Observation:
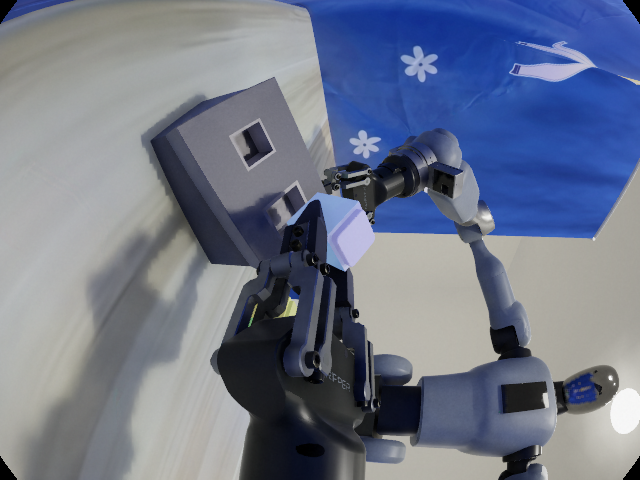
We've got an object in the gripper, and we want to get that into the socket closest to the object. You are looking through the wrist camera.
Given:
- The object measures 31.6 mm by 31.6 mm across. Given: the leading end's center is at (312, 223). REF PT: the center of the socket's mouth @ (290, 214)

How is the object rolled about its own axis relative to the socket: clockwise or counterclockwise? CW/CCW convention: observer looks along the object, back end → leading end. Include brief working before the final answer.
Across its leading end, its midline runs from (297, 238) to (326, 208)
Matched to the socket, that would run from (296, 237) to (327, 210)
So it's rolled about 5° counterclockwise
=> Counterclockwise

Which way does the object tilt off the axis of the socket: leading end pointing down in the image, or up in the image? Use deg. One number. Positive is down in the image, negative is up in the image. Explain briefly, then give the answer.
Leading end at (312, 223)
30 mm back along its center line: (342, 233)
If it were straight, that would be at (345, 229)
The difference has a component of 4.6 px down in the image
At about 1.6 px/mm, that's 4.6 / 1.6 = 2.9 mm
Its back end leans asin(2.9 / 30) = 6° that way, so its leading end points up in the image
=> -6

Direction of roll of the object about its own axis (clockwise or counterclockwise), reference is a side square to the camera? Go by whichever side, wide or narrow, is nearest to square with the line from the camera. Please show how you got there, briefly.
Across its leading end, its midline runs from (297, 238) to (326, 208)
Square to the camera, that would run from (304, 244) to (319, 202)
So it's rolled about 32° clockwise
=> Clockwise

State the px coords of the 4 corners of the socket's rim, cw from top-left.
(265, 210), (296, 184), (312, 218), (285, 245)

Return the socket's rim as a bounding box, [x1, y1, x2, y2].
[265, 184, 312, 245]

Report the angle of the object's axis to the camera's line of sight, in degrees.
41°

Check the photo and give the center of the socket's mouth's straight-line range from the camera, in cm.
20.3 cm

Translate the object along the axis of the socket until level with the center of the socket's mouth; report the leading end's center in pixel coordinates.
(292, 219)
